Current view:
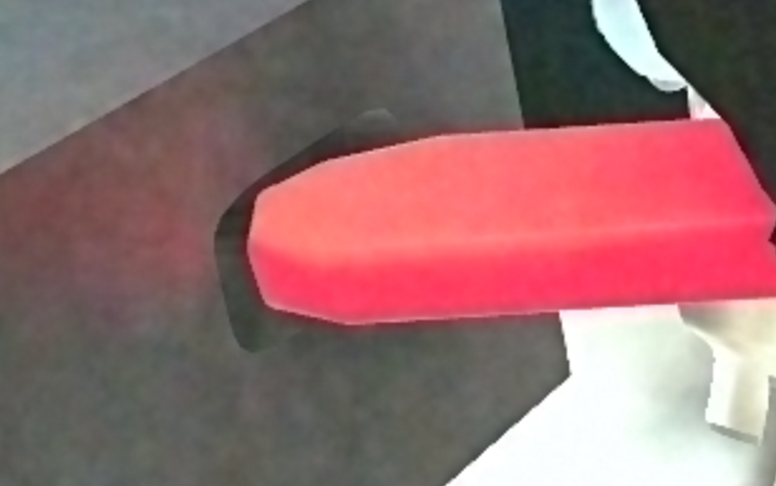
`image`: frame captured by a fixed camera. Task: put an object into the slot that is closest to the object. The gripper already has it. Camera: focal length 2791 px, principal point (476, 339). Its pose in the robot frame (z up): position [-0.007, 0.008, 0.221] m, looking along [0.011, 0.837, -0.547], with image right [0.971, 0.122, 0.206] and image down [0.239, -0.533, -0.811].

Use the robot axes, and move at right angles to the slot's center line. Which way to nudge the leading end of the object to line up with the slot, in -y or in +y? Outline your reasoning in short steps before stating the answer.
Move down in the image ≈ -0.1 mm, along [0.23, -0.50, -0.83]
Move away from the camera ≈ 7.7 mm, along [0.51, 0.79, -0.33]
y: -0.1 × -0.5 + 7.7 × 0.79 = 6.1 mm
Answer: +y
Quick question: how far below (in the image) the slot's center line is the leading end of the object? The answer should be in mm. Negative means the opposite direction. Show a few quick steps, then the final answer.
Leading end at (279, 229), slot at (320, 228)
Gap along the axis ≈ 2.2 mm
Pushed straight in, it lands at (251, 229)
Its miss has a component of 1.8 px down in the image
Scale that way ≈ 15.3 px/mm
Offset = 1.8 / 15.3 = 0.1 mm
Answer: +0.1
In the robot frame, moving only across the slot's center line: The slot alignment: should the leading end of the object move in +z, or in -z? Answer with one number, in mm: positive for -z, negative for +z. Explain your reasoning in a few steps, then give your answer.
Move down in the image ≈ -0.1 mm, along [0.23, -0.50, -0.83]
Move away from the camera ≈ 7.7 mm, along [0.51, 0.79, -0.33]
z: -0.1 × -0.83 + 7.7 × -0.33 = -2.5 mm
Answer: +2.5
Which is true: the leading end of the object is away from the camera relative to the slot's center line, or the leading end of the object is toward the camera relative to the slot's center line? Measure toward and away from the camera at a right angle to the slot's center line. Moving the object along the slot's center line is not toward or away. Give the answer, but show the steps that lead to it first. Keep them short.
Leading end at (279, 229), slot at (320, 228)
Gap along the axis ≈ 2.2 mm
Pushed straight in, it lands at (251, 229)
Its miss has a component of 68.1 px toward the camera
Scale that way ≈ 8.9 px/mm
Offset = 68.1 / 8.9 = 7.7 mm
Answer: toward
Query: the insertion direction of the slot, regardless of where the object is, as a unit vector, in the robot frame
[-0.83, 0.35, -0.44]
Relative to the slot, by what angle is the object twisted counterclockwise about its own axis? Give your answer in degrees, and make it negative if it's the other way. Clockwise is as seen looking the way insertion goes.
+5
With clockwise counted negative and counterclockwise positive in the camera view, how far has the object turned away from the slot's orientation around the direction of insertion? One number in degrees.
+5°
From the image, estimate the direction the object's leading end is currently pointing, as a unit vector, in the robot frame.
[-0.82, 0.34, -0.46]
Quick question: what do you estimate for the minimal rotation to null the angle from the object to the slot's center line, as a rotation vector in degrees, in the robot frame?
[1, 1, 0]
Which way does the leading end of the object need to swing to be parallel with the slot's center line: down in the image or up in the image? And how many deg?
up, 1°
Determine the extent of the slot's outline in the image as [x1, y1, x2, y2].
[215, 108, 413, 353]
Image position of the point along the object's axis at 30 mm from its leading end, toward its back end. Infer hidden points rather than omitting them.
(698, 219)
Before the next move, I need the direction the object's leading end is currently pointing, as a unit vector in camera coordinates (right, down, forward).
[-0.85, 0.00, 0.53]
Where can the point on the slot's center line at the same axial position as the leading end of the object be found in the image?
(347, 228)
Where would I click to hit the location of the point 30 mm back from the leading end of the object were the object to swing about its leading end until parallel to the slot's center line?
(700, 232)
